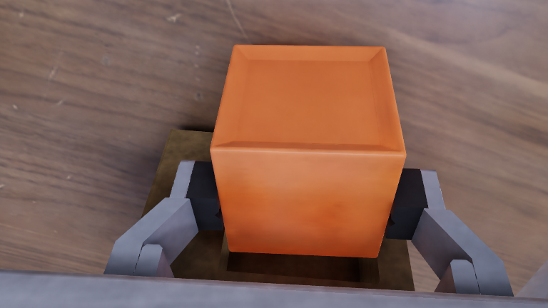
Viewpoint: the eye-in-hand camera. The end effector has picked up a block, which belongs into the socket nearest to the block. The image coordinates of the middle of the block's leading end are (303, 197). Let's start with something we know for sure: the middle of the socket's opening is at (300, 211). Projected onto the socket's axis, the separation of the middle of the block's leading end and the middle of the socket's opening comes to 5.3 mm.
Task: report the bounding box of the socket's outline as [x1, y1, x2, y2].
[217, 154, 380, 284]
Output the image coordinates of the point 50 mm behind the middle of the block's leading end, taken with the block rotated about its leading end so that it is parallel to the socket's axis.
(320, 101)
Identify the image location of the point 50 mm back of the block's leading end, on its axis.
(307, 101)
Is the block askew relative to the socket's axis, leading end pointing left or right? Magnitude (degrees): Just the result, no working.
Right, 5 degrees
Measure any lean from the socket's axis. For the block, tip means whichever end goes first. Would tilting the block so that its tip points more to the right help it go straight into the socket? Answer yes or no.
no
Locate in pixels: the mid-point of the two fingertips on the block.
(305, 173)
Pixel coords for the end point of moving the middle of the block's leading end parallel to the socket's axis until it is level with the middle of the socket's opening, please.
(302, 205)
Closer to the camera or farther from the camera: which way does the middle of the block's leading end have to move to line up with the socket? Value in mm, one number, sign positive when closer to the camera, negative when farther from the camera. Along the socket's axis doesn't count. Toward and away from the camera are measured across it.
3.1
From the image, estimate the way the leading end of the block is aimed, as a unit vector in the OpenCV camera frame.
[0.03, 0.69, 0.73]
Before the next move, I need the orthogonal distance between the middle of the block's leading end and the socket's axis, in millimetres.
3.1 mm
